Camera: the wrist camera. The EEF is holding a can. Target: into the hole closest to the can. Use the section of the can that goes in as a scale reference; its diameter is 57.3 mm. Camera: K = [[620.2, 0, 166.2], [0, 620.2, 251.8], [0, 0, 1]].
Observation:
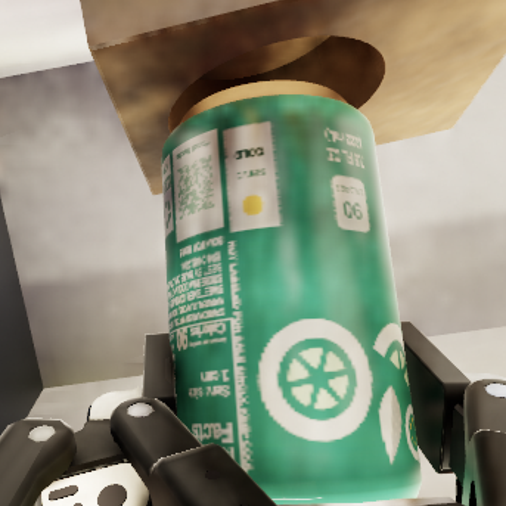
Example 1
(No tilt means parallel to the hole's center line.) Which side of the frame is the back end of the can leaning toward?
Left
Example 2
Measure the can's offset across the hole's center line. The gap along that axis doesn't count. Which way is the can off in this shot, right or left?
It's off to the left.
